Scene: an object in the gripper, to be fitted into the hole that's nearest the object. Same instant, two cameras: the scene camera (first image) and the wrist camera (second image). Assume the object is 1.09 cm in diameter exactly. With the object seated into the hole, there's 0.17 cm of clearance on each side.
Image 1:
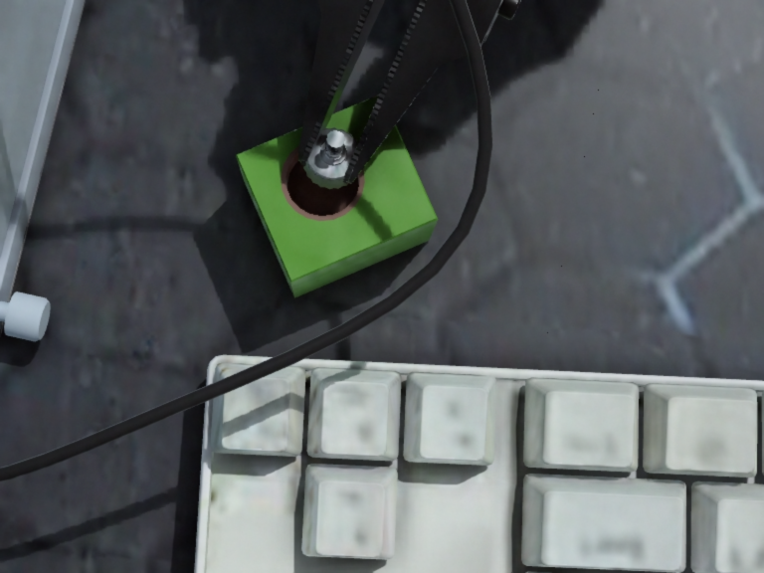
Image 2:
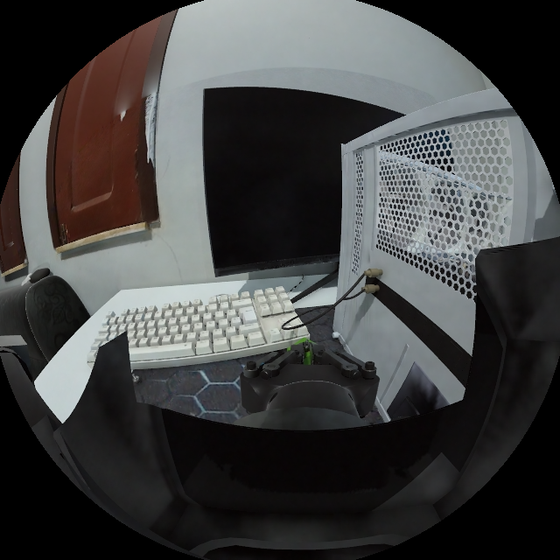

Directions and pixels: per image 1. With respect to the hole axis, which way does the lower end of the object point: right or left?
Left
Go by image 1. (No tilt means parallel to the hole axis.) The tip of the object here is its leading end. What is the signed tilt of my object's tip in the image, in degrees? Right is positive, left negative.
-4°
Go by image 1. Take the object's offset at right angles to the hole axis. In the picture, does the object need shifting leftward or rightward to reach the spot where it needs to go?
It needs shifting leftward.
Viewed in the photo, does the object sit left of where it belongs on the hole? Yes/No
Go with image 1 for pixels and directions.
No
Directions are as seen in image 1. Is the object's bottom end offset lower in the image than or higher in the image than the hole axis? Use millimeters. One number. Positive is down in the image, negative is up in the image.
-2.5
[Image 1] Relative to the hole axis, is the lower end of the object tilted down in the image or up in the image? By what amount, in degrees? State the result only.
Down, 10 deg
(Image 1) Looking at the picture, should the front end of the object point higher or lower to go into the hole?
higher
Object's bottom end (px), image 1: [331, 163]
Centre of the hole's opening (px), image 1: [322, 179]
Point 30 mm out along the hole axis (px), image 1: [321, 148]
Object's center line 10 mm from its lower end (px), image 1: [334, 144]
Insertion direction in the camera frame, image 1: [-0.03, 0.11, 0.99]
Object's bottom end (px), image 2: [306, 347]
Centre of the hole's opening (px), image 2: [306, 347]
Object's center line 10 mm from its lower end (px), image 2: [306, 342]
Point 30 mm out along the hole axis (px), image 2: [307, 327]
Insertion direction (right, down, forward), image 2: [0.03, 0.92, 0.39]
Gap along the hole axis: 3.2 mm
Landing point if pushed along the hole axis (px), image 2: [306, 349]
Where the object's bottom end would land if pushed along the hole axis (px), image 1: [331, 166]
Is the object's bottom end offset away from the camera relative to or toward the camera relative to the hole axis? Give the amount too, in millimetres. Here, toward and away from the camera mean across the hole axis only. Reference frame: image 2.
Toward, 3.0 mm
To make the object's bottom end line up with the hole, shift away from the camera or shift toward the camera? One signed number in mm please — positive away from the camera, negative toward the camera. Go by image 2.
3.0
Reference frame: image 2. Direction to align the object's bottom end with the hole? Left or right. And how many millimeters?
Right, 0.3 mm
